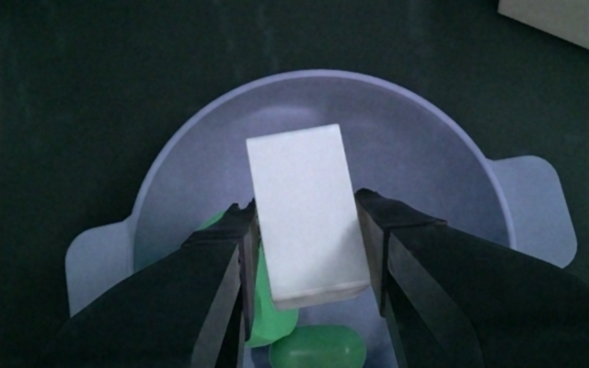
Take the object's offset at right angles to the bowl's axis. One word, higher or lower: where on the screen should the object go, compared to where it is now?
higher
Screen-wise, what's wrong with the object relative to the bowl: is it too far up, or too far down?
It's too far down on the screen.
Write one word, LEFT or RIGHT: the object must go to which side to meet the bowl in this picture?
RIGHT
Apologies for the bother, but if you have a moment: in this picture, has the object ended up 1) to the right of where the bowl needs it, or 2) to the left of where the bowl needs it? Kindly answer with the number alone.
2
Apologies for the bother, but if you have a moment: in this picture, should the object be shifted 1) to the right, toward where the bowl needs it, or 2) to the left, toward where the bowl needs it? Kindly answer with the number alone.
1
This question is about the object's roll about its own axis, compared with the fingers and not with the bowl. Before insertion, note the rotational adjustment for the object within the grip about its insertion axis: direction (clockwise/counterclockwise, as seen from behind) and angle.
Clockwise, 6.5°
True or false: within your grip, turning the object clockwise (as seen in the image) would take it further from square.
False
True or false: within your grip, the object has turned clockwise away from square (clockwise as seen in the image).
False
